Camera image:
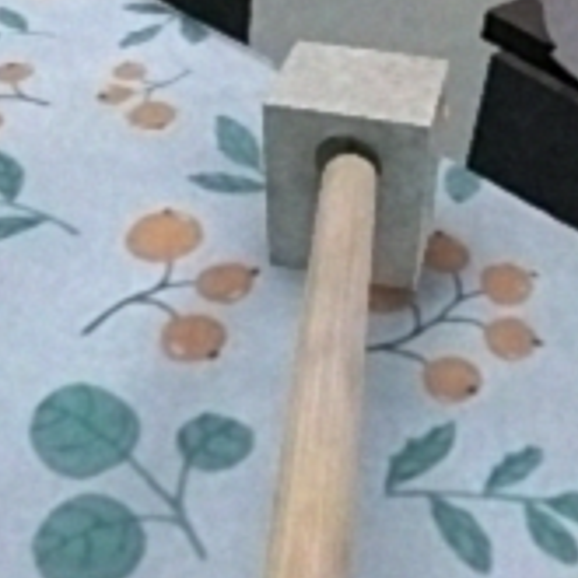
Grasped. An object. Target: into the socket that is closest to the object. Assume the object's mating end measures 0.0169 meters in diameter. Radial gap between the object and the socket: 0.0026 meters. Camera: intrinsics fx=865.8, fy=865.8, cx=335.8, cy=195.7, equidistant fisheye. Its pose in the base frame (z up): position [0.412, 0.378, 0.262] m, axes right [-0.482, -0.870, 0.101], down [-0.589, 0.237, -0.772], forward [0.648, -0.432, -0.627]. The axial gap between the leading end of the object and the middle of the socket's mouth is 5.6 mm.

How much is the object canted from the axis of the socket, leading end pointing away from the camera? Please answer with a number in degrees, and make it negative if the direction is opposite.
6
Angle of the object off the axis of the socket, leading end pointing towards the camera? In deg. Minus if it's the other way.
-6
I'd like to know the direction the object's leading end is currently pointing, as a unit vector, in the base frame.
[0.83, -0.55, -0.08]
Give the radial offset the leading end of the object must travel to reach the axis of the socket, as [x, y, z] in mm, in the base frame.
[1.5, 1.6, 0.3]
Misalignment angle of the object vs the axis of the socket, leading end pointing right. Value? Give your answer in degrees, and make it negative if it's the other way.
-8
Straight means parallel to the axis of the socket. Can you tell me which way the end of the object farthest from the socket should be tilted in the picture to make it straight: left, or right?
Left
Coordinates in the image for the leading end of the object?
(349, 176)
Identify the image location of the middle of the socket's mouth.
(347, 164)
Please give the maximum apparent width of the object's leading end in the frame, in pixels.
54 px
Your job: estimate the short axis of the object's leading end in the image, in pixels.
45 px
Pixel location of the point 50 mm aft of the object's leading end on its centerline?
(338, 277)
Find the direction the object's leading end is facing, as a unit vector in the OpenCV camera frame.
[0.07, -0.56, 0.82]
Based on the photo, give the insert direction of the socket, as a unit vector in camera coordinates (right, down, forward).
[0.24, -0.59, 0.77]
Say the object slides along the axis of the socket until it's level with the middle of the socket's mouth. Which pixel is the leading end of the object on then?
(353, 166)
